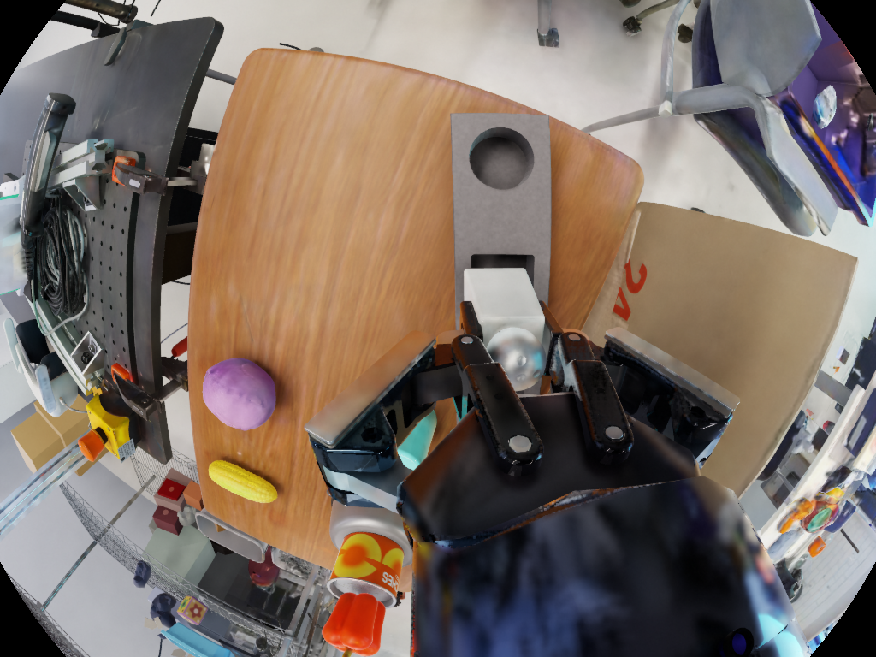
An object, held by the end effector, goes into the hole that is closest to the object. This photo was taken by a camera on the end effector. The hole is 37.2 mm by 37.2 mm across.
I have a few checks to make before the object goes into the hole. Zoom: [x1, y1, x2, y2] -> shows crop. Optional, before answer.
[390, 170, 620, 400]
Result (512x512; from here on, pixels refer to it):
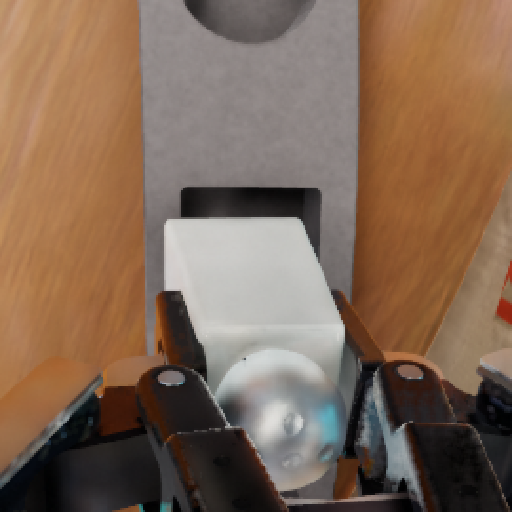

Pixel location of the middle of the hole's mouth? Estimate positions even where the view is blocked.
[250, 256]

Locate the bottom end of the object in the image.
[231, 280]

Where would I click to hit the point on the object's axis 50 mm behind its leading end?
[264, 376]

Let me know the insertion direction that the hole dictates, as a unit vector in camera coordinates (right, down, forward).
[0.08, -0.33, 0.94]

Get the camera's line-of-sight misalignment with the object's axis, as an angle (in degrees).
25 degrees

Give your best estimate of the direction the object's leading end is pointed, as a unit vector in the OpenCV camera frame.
[0.01, -0.48, 0.88]

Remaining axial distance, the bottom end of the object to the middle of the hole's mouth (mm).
Unclear from nearly end-on: probably 0 to 13 mm. A look from the side would settle it.

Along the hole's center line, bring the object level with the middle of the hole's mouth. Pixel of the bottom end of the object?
[230, 276]

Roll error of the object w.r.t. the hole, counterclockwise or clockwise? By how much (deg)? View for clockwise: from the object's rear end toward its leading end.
0 degrees

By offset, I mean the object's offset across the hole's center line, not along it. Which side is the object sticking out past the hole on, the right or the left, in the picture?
left

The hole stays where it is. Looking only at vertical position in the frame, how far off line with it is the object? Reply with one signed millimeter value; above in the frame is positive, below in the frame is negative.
-6 mm

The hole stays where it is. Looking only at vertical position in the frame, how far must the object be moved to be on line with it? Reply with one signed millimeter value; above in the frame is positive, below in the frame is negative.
+6 mm

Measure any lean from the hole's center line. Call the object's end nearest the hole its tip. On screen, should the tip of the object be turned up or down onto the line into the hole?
down

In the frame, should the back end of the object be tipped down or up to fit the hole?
up
